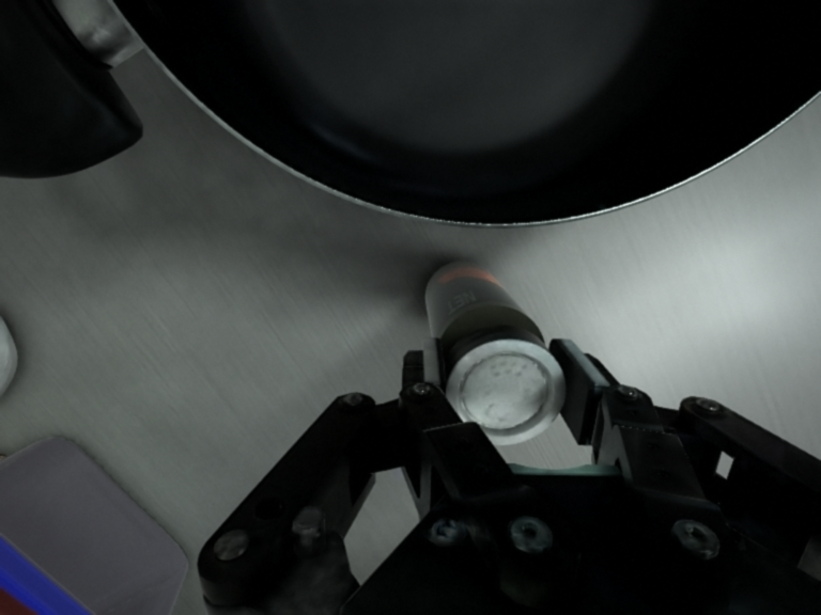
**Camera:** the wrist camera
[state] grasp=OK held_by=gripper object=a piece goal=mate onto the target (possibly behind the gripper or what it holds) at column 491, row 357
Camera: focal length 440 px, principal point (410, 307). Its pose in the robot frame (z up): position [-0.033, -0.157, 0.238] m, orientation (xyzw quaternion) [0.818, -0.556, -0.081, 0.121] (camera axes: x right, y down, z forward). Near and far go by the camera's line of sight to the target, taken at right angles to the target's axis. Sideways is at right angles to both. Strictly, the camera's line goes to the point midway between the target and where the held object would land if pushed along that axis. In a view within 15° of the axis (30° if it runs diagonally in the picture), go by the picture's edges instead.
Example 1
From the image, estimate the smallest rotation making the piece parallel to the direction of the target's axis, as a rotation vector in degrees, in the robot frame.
[-2, 3, 0]

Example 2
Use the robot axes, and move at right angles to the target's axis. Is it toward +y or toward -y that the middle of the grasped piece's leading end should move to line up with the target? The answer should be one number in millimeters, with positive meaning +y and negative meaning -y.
3.4

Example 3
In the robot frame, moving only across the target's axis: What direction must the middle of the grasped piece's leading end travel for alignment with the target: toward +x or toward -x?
+x

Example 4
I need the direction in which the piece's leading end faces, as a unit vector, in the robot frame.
[0.06, 0.04, -1.00]

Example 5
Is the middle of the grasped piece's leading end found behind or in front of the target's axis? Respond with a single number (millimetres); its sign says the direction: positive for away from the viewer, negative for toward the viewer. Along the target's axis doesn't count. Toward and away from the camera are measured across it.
5.3

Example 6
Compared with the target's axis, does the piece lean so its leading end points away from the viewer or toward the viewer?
Toward

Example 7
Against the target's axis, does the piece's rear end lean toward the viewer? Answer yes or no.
No
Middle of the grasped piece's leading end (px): (497, 376)
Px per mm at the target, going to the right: 2.7
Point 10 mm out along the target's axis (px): (496, 369)
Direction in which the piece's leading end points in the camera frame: [-0.01, -0.35, 0.94]
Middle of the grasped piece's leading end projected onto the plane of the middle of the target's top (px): (494, 370)
